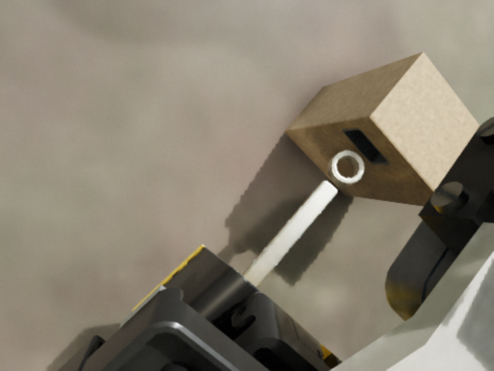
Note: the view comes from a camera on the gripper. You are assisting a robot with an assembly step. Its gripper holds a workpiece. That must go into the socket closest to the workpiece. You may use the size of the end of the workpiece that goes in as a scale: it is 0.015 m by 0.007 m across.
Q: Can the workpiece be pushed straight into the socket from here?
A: No. Turn the workpiece 20° clockwise, as seen from its rear end. Then push it straight in.
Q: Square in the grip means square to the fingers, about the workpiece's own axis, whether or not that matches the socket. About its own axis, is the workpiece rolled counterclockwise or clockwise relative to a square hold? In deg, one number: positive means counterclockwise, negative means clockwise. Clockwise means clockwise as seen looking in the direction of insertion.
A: 19
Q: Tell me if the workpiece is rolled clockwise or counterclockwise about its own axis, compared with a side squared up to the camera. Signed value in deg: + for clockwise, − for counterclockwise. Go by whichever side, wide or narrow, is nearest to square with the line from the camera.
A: 5
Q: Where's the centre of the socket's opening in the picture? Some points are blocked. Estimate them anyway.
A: (365, 146)
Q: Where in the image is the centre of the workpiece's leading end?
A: (356, 156)
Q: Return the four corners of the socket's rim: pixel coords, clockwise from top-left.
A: (343, 131), (359, 129), (388, 162), (371, 162)
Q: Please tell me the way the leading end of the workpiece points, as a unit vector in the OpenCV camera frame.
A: [0.66, -0.73, 0.16]
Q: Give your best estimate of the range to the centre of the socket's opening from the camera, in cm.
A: 19.0 cm
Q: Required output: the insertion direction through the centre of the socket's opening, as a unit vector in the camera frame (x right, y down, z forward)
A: [0.64, -0.74, 0.17]
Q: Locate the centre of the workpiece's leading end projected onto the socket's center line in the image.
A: (357, 156)
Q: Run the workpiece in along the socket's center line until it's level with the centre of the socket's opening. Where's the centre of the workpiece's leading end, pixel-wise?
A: (364, 146)
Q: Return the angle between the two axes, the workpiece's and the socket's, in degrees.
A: 1°
